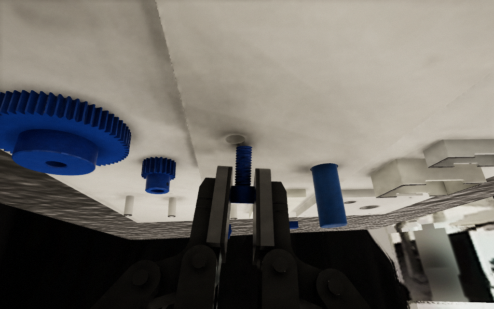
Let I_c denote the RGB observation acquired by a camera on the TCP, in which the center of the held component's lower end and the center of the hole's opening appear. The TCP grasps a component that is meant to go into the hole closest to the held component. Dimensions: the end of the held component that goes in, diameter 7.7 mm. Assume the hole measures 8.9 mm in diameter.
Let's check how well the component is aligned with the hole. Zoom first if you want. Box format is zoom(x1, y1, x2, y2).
zoom(200, 110, 310, 220)
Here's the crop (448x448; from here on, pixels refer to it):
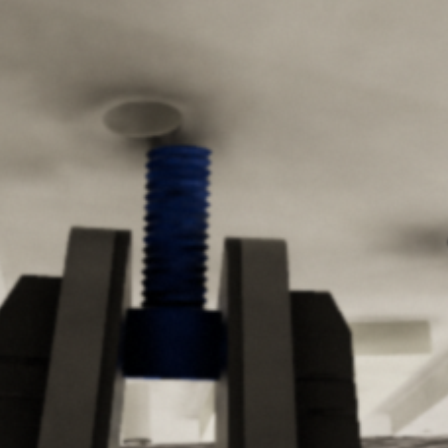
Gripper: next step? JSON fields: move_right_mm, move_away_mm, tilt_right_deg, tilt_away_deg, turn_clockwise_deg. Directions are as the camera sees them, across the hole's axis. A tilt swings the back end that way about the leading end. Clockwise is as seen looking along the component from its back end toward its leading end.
{"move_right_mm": -4.1, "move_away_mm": -4.1, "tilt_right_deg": 4, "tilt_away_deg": -13, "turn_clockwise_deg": 0}
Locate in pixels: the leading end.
(178, 151)
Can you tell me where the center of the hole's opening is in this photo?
(142, 121)
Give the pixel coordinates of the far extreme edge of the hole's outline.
(143, 137)
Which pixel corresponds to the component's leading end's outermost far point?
(179, 157)
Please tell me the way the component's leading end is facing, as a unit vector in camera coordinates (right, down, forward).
[0.03, -0.98, 0.17]
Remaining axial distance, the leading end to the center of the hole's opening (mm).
2.2 mm
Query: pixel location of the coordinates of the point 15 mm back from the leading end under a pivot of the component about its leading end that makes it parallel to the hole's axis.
(184, 272)
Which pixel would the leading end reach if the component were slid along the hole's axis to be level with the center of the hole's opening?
(178, 134)
